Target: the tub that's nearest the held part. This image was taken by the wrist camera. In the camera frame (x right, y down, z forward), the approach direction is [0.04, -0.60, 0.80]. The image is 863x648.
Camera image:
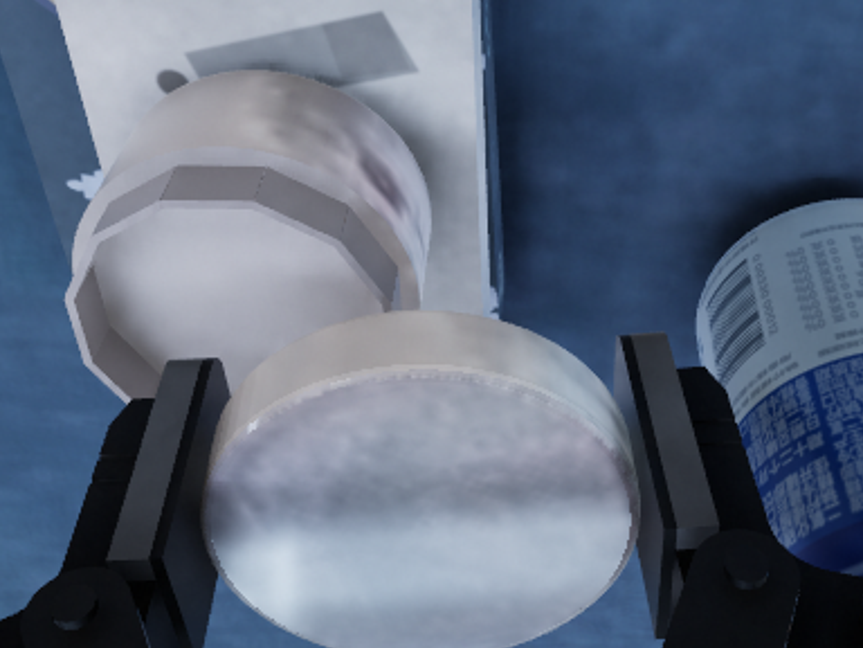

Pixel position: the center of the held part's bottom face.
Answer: (423, 465)
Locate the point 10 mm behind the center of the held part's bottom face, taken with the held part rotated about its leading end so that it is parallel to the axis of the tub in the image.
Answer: (416, 519)
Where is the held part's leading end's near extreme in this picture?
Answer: (472, 309)
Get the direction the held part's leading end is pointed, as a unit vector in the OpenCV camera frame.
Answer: [-0.04, -0.61, 0.79]
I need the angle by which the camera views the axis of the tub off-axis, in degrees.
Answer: 43°
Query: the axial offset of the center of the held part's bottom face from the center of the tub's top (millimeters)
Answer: 22.8 mm
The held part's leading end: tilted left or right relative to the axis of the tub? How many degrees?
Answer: Left, 5°
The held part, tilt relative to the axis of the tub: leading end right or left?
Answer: Left
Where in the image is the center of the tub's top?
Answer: (233, 335)
